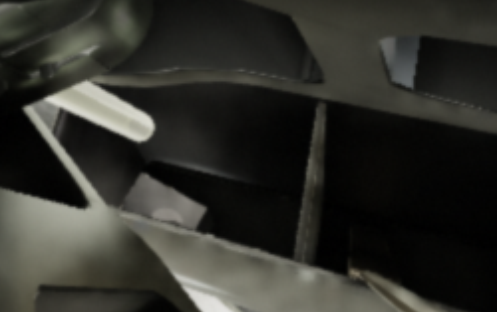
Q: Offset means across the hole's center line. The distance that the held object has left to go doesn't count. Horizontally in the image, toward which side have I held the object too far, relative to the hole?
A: The right.
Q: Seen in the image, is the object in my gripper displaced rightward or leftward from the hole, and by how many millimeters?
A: Rightward, 9.5 mm
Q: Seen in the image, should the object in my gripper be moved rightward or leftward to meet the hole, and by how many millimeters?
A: Leftward, 9.5 mm
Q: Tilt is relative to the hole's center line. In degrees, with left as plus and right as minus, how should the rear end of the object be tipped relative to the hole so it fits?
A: -13°
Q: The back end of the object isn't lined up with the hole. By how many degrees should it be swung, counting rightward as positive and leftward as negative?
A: +13°
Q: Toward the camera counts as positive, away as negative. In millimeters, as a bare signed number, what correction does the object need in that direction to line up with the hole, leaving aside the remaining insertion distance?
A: 3.2
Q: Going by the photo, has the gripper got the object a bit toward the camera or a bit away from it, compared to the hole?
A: A bit away from the camera, 3.2 mm.
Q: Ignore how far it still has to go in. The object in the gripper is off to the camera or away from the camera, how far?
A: Away from the camera, 3.2 mm.
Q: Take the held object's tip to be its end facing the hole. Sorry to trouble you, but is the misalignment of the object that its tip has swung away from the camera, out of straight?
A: Yes
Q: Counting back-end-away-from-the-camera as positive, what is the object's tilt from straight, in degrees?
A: -8 degrees
